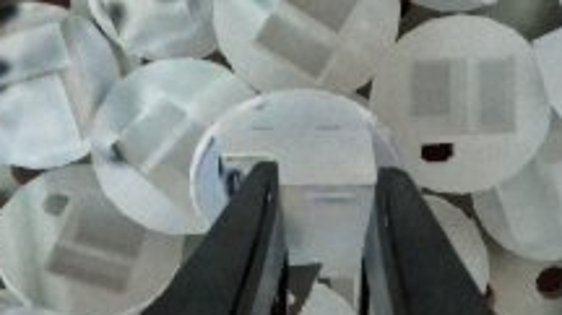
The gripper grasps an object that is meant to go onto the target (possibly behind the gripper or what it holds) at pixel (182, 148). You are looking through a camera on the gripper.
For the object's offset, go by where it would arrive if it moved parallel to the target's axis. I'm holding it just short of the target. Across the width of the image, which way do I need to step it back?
To the left.

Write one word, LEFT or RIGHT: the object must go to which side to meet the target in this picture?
LEFT

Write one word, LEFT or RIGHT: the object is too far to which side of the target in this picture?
RIGHT

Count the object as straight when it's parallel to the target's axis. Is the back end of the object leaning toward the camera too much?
No

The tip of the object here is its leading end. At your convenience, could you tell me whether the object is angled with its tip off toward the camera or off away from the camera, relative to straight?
Toward

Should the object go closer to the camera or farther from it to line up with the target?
Farther

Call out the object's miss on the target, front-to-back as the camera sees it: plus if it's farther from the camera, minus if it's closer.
-4.1 mm
